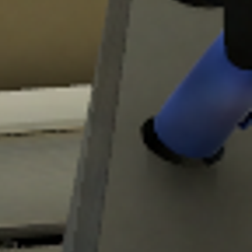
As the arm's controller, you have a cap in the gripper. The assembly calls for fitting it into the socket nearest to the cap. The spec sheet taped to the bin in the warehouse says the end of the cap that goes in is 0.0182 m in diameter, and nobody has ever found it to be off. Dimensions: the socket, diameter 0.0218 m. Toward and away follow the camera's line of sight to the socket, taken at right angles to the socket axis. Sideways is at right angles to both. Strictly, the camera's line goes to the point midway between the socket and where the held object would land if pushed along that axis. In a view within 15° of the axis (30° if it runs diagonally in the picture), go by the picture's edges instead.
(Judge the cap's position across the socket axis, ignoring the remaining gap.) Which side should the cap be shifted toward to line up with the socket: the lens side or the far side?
the far side

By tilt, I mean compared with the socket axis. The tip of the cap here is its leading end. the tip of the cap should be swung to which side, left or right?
right
